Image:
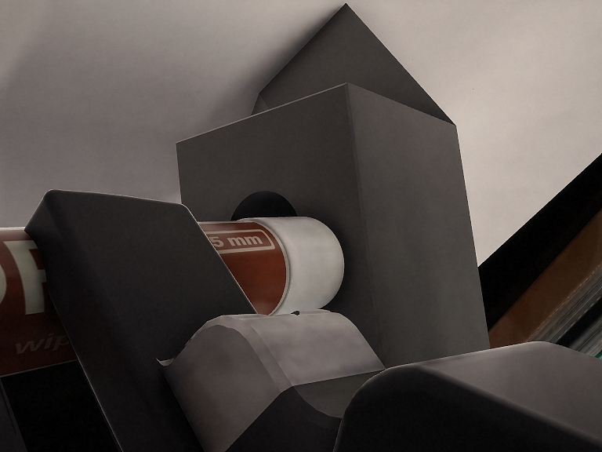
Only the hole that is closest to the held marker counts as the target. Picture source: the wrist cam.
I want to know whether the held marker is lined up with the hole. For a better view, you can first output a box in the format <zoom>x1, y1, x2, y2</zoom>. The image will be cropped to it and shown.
<zoom>200, 130, 480, 410</zoom>
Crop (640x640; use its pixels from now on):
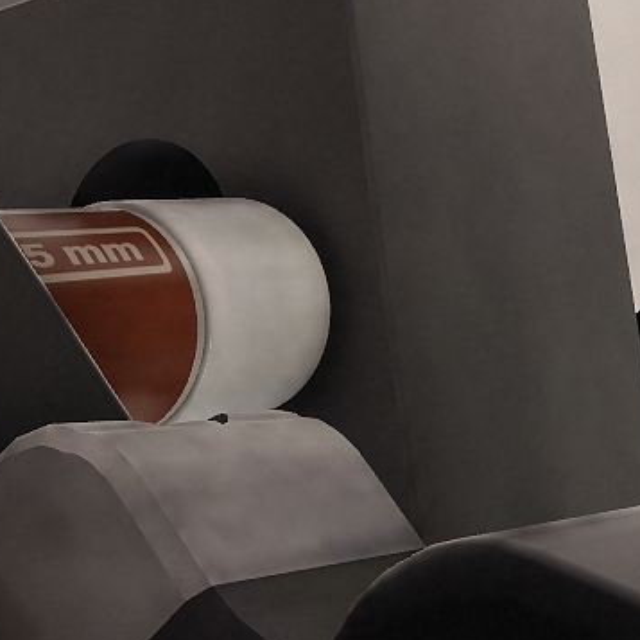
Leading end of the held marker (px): (239, 305)
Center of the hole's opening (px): (144, 246)
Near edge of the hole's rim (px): (231, 247)
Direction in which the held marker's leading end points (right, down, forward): [0.56, -0.02, 0.82]
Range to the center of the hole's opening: 14.1 cm
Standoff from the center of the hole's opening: 1.1 mm
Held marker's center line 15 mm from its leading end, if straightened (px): (125, 305)
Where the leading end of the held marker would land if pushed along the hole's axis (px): (246, 305)

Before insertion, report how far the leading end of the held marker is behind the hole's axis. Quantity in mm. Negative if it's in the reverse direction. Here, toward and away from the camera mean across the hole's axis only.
-11.3

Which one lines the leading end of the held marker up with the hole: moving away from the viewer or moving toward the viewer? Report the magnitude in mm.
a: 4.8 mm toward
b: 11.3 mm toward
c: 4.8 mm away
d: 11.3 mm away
d

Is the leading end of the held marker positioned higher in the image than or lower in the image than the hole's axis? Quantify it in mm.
Lower, 4.9 mm

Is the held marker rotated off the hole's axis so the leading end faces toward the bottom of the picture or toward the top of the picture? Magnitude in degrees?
Up, 4°

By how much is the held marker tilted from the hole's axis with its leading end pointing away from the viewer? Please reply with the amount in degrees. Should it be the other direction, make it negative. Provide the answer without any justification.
1
